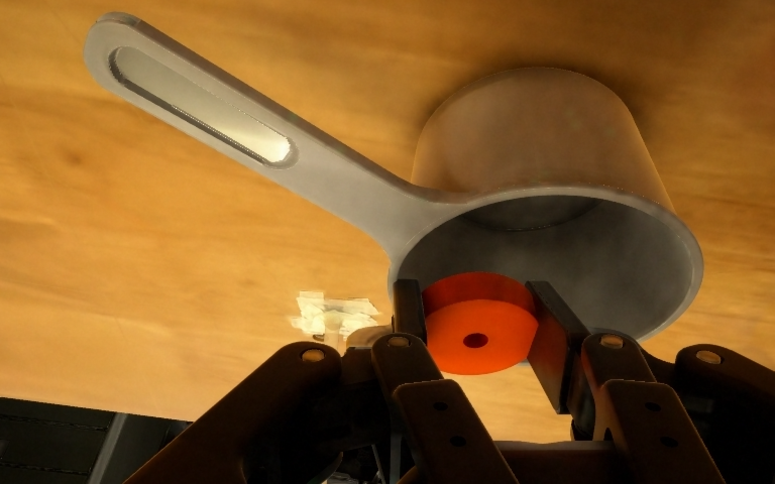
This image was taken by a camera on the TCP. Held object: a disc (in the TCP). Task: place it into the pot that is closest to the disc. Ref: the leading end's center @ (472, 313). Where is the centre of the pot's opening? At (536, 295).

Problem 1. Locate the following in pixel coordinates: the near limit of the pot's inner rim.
(538, 195)
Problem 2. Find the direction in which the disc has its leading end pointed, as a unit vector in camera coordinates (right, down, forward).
[0.00, -0.70, 0.72]
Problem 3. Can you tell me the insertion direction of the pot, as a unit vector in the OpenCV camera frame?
[0.08, -0.76, 0.64]
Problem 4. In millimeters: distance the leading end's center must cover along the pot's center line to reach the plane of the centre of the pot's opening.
3.1 mm
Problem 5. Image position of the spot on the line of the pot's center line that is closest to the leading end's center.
(537, 304)
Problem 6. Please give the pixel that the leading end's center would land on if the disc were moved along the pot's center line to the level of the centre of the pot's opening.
(471, 304)
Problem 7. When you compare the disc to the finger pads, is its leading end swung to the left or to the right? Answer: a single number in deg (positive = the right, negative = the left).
1
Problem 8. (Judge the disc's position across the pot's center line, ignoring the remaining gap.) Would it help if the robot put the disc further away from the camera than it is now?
No
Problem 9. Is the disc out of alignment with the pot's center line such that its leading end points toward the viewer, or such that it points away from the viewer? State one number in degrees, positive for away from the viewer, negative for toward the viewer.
4
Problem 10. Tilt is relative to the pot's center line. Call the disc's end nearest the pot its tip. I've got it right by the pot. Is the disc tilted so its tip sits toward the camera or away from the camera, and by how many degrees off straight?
Tip away from the camera, 4°
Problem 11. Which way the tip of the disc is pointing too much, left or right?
It points too much to the left.
